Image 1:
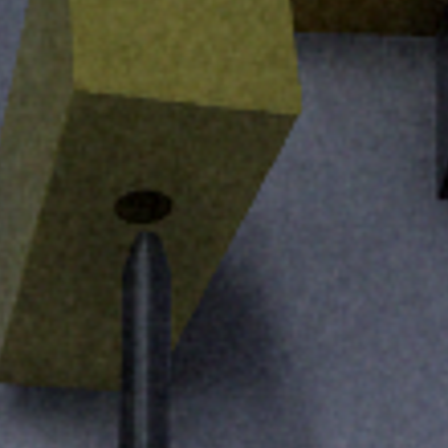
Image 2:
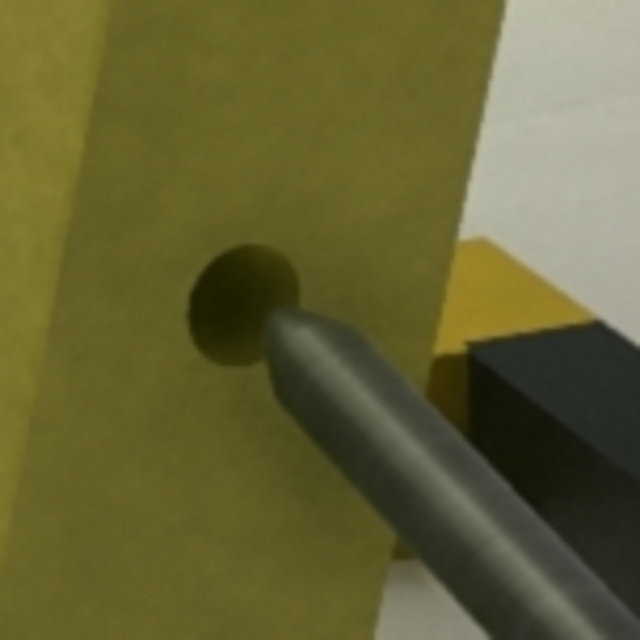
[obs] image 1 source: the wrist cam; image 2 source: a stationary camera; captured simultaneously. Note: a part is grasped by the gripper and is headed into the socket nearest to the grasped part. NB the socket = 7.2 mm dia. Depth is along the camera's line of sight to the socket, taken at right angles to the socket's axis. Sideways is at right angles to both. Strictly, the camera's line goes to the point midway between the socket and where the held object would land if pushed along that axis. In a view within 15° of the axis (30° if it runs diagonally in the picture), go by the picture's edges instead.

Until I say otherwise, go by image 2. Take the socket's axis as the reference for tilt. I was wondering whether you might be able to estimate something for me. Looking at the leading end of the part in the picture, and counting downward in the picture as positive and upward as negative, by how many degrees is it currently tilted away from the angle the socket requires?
-11°

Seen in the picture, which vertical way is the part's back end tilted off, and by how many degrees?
Down, 11°
